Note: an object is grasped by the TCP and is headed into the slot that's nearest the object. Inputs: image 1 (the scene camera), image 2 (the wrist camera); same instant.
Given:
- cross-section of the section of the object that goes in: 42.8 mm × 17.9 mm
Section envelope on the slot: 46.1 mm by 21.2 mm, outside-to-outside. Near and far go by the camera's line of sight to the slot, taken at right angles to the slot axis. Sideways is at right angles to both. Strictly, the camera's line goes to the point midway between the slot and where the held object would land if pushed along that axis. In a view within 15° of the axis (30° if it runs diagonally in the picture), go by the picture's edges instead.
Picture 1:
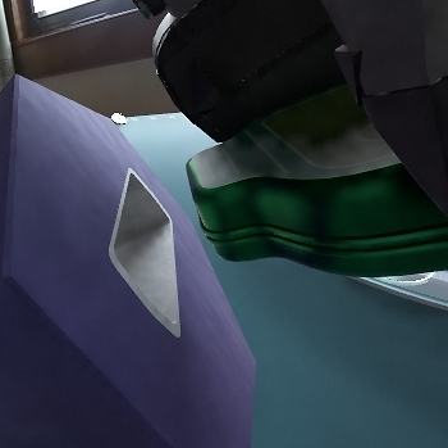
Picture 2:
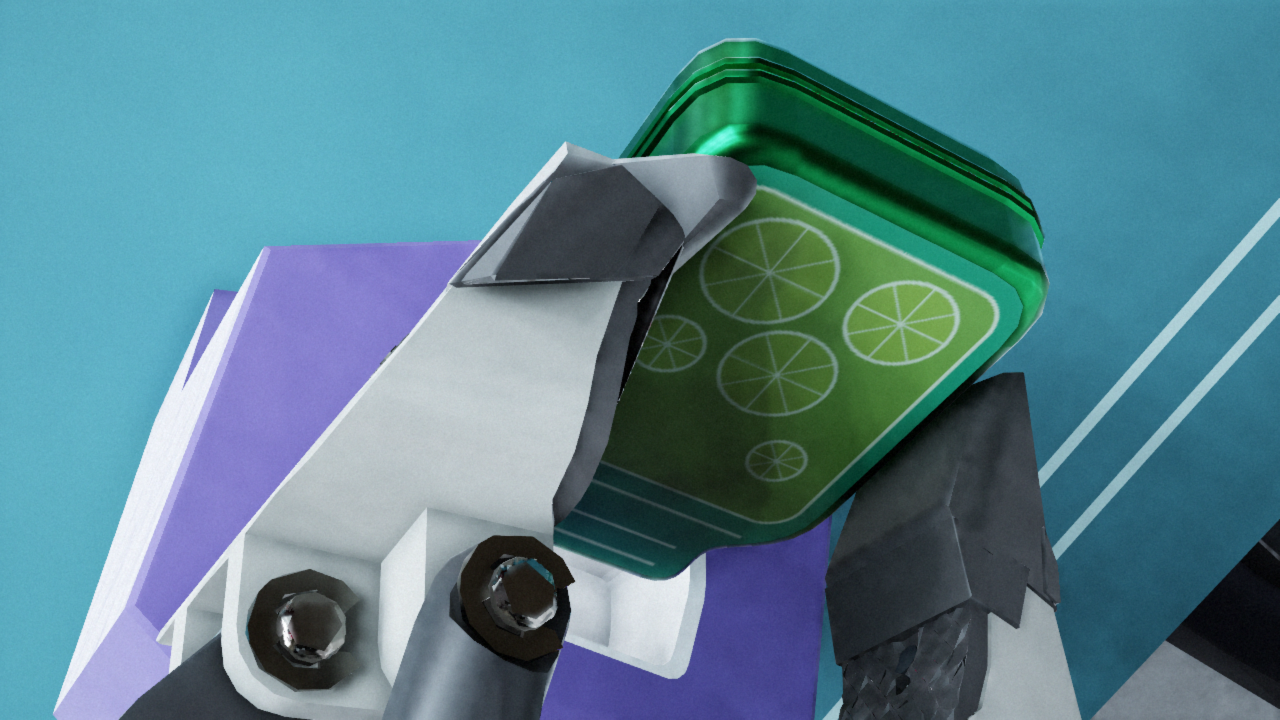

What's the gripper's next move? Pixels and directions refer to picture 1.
Swing the object's rear end 11° up in the image and 6° closer to the camera, pivoting on its leading end. Then guide it straight in.
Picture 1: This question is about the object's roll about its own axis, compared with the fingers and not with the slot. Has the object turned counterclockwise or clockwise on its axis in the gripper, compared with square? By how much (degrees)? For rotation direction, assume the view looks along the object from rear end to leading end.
counterclockwise, 1°
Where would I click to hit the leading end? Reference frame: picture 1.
(195, 208)
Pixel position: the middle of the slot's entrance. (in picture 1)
(148, 231)
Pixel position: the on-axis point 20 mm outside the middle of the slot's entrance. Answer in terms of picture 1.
(228, 193)
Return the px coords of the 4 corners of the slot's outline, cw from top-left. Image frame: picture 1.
(131, 169), (169, 217), (177, 333), (111, 256)
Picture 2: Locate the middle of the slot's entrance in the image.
(535, 540)
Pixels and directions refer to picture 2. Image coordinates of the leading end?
(583, 510)
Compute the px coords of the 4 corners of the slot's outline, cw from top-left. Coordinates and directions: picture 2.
(393, 406), (697, 530), (676, 672), (350, 552)
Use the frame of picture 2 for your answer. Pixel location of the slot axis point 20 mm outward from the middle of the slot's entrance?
(606, 482)
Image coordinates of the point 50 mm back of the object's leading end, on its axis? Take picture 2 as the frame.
(818, 245)
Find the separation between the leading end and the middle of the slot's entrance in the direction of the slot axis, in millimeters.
12.7 mm
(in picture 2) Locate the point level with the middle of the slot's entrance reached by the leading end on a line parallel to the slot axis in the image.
(539, 546)
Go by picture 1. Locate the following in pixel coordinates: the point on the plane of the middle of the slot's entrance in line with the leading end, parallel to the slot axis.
(147, 231)
